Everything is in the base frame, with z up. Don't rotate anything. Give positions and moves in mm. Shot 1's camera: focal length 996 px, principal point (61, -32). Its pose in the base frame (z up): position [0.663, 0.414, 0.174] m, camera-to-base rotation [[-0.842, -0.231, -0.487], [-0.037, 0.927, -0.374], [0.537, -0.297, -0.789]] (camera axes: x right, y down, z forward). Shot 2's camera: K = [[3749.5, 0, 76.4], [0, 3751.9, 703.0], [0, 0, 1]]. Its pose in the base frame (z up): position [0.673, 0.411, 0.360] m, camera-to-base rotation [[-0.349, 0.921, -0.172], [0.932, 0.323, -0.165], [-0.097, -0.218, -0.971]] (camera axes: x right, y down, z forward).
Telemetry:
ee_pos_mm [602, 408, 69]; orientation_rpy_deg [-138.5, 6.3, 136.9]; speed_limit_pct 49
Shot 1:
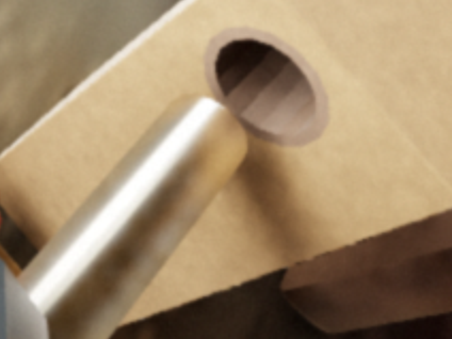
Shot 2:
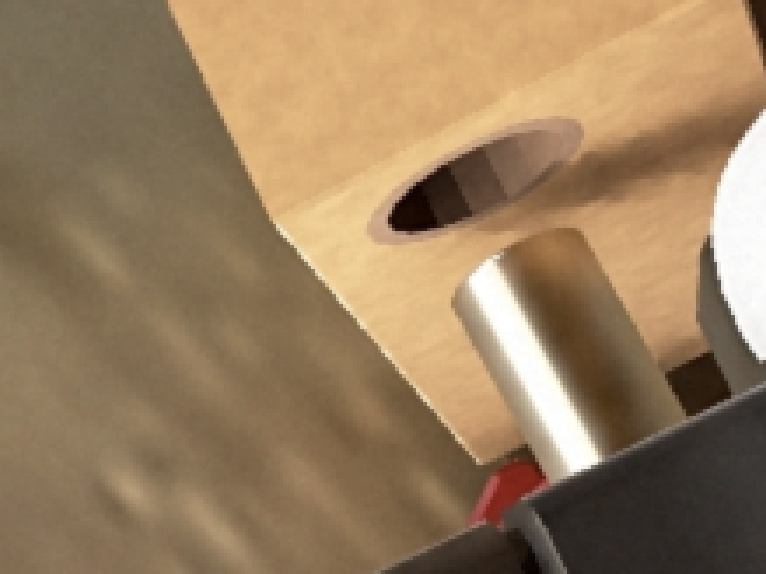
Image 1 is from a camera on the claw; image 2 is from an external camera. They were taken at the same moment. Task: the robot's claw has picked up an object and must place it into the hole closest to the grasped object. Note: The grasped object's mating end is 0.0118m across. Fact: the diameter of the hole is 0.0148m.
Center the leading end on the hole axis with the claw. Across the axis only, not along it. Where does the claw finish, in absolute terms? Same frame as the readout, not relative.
[603, 407, 77]
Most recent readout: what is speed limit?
49%
